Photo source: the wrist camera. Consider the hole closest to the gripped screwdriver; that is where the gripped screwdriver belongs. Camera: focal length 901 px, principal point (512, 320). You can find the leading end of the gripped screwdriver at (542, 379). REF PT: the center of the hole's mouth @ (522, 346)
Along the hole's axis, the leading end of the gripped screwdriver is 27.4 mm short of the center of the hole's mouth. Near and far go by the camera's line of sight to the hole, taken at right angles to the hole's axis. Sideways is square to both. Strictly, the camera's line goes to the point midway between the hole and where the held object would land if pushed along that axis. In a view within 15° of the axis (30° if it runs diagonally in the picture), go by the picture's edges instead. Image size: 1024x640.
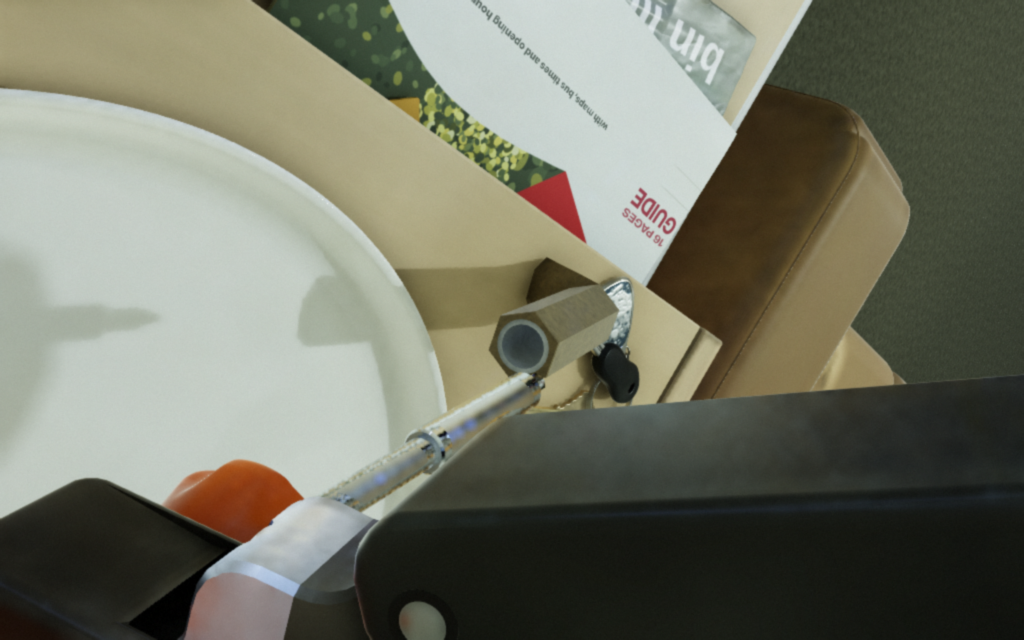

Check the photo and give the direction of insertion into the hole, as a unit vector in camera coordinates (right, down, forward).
[0.40, -0.16, 0.90]
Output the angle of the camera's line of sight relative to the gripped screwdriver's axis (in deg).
28°
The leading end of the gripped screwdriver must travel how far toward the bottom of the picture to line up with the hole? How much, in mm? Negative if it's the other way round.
-10.2
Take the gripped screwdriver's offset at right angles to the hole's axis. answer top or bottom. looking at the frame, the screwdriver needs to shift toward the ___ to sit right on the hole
top
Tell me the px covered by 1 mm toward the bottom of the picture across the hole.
3.5
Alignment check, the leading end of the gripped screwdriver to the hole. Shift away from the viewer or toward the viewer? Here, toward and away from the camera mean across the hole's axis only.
away
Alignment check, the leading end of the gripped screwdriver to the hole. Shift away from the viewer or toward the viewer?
away
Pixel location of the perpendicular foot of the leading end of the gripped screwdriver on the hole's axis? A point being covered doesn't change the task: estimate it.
(481, 367)
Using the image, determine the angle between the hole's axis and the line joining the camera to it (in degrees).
25°
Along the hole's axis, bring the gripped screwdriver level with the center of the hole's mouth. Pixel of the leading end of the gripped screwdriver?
(578, 357)
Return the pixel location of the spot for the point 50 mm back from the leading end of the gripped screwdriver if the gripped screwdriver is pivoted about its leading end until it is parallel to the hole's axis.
(451, 435)
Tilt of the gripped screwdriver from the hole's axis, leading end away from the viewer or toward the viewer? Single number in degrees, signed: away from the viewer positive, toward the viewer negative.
-3
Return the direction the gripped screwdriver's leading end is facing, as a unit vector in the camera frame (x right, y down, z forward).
[0.43, -0.19, 0.88]
